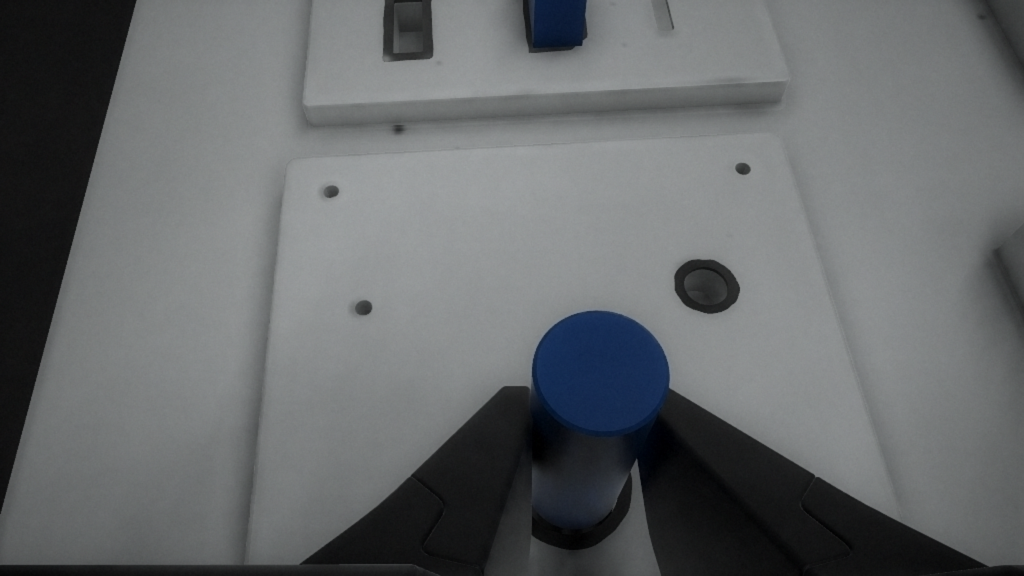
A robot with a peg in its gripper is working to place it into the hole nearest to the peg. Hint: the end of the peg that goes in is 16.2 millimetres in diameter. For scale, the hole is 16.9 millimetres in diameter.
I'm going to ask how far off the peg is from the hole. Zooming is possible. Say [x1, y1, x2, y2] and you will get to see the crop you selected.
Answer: [500, 286, 790, 576]
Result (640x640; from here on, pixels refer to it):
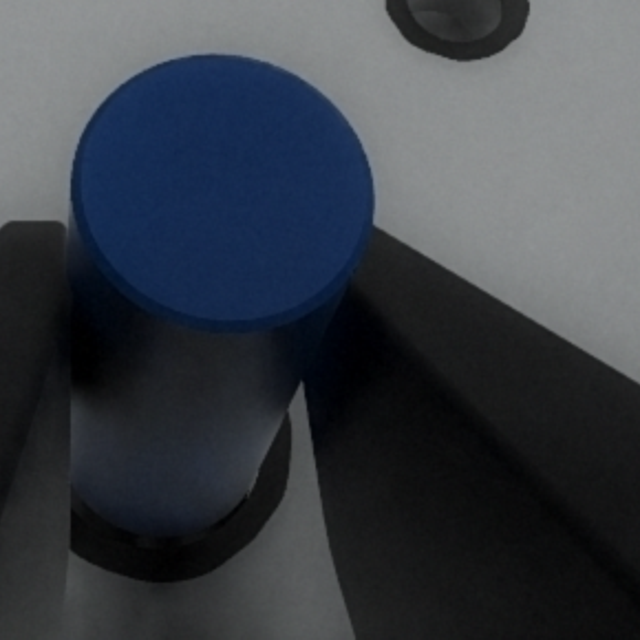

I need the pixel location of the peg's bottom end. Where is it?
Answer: [159, 433]

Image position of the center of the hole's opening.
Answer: [153, 437]

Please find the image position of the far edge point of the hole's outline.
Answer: [177, 335]

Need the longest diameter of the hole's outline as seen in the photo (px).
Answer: 220

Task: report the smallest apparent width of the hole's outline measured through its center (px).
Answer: 209

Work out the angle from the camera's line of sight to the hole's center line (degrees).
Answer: 16

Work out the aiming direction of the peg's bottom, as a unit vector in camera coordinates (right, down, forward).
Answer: [0.00, 0.49, 0.87]

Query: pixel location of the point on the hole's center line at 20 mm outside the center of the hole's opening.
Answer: [171, 358]

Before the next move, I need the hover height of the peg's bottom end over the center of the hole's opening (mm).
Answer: 0.2

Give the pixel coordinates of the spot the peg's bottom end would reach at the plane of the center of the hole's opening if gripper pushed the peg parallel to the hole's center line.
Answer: [158, 434]

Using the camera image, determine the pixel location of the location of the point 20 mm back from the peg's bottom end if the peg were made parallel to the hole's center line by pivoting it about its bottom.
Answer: [177, 353]

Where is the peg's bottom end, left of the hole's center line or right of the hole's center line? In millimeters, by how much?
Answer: 0.4 mm right

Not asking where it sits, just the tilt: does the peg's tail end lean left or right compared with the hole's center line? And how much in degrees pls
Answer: 0°
